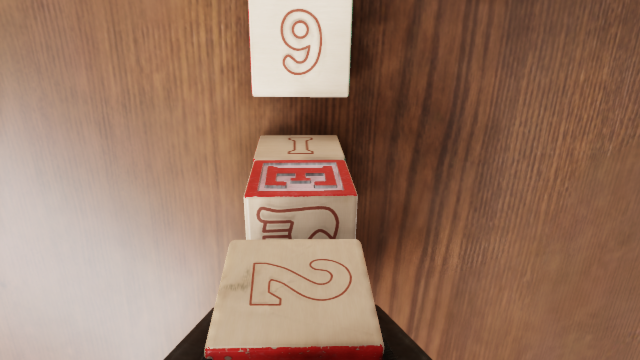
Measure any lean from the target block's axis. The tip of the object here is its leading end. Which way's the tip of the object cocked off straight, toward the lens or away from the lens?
Toward
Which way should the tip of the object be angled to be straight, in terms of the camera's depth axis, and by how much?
Away from the camera, 7°
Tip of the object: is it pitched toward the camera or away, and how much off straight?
Toward, 7°
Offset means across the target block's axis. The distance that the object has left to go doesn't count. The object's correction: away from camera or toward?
Toward the camera.
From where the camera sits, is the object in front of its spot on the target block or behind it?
behind
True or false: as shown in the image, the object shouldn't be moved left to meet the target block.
True
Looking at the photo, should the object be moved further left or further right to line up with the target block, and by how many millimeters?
Further right, 1.6 mm
